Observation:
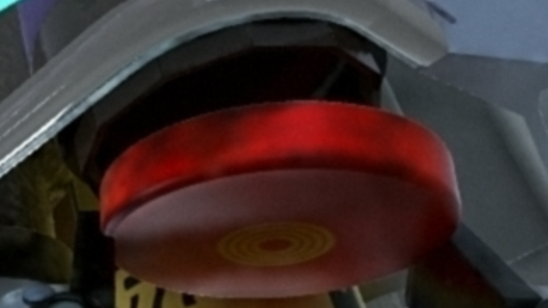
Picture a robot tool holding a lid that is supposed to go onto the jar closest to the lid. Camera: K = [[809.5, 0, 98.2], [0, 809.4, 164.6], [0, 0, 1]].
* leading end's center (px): (269, 190)
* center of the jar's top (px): (233, 147)
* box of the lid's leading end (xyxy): [99, 99, 450, 253]
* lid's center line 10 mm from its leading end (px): (274, 240)
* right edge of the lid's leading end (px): (452, 166)
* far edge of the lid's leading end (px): (289, 251)
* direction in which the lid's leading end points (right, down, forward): [0.01, -0.88, 0.47]
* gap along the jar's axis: 7.6 mm

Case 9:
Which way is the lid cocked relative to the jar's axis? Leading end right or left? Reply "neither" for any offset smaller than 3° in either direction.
right

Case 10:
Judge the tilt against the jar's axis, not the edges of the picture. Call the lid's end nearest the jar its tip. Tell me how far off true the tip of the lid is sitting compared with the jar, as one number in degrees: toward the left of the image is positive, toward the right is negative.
-12°

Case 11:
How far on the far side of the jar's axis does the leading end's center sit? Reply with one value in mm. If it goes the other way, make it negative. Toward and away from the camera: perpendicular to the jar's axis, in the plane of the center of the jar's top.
6.9
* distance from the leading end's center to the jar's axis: 7.8 mm
